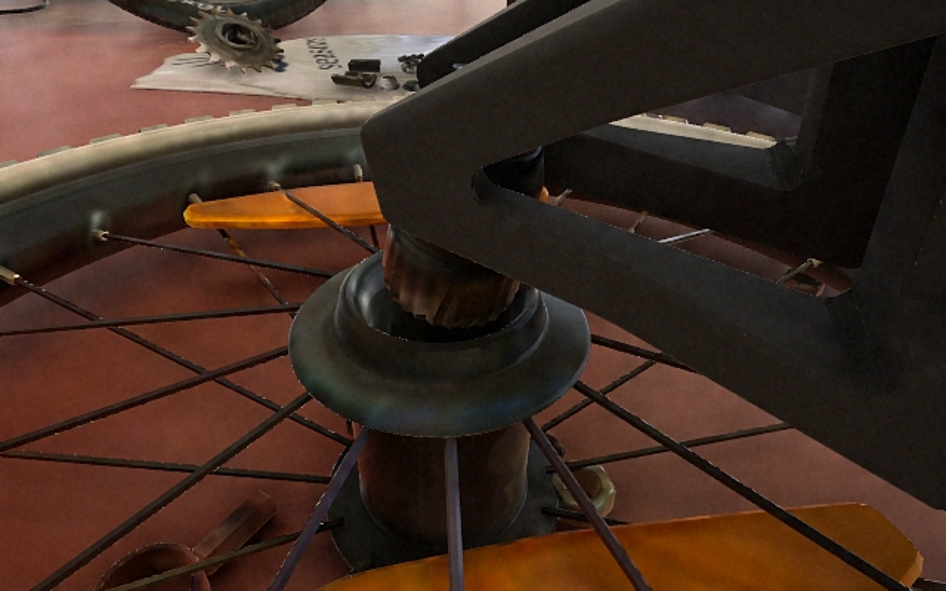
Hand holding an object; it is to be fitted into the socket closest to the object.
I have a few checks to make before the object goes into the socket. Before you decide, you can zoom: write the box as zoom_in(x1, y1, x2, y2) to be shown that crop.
zoom_in(280, 130, 610, 460)
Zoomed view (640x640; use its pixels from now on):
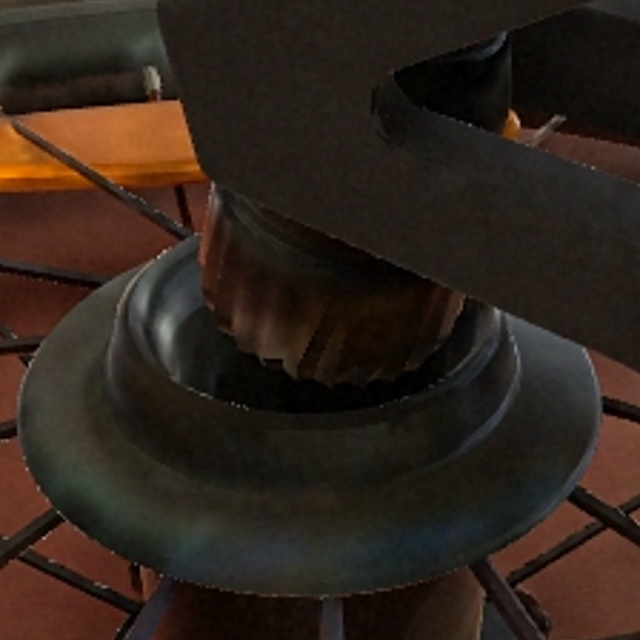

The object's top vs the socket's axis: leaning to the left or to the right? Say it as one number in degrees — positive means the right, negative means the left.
10

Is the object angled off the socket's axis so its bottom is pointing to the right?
no

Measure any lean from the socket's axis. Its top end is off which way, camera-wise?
Toward the camera.

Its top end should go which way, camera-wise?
Away from the camera.

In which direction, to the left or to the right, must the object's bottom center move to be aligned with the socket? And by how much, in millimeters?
left, 1 mm

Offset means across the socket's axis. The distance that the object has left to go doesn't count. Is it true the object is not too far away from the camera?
Yes

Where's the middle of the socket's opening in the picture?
[312, 300]

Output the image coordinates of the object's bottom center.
[326, 302]

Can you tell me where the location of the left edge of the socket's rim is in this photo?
[137, 301]

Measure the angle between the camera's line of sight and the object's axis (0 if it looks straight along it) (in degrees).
48°

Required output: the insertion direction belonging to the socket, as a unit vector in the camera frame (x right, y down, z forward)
[-0.02, 0.83, 0.56]

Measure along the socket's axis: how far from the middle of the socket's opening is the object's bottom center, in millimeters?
4 mm

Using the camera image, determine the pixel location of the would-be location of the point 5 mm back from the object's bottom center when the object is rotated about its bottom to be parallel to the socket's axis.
[325, 255]

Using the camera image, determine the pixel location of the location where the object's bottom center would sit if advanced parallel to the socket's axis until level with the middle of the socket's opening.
[326, 338]
